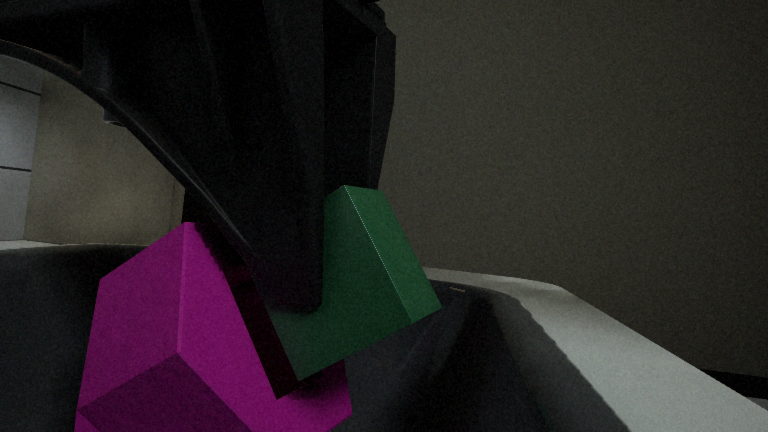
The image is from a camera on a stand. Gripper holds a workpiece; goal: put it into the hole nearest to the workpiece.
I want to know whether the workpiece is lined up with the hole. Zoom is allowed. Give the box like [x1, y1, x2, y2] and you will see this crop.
[170, 122, 480, 432]
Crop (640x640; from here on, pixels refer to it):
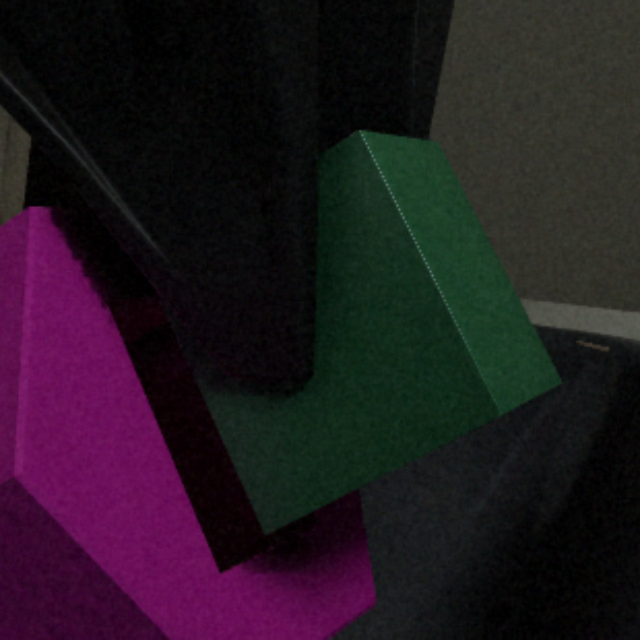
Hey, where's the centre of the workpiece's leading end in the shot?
x=255, y=383
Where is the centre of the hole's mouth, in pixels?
x=218, y=418
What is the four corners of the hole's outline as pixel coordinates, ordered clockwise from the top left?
x=106, y=300, x=217, y=290, x=319, y=523, x=220, y=574
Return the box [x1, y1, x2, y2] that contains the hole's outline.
[106, 290, 319, 574]
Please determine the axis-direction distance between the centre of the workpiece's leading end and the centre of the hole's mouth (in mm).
8.0 mm
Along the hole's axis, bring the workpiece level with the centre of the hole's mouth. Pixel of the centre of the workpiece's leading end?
x=212, y=407
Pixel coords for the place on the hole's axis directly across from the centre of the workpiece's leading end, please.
x=262, y=394
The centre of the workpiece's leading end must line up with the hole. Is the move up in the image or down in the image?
down
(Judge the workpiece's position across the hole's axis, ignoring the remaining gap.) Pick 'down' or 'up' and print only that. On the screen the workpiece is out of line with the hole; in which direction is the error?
up
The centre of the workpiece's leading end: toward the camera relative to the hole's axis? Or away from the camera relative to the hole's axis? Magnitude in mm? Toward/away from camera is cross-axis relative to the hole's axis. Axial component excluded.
toward, 0.2 mm
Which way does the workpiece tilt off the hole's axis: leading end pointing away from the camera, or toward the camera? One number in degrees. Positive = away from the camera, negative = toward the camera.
0
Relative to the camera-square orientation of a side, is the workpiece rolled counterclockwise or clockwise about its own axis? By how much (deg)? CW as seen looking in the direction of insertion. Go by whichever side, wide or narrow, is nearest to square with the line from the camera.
clockwise, 8°
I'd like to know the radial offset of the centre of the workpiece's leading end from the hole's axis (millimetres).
1.7 mm
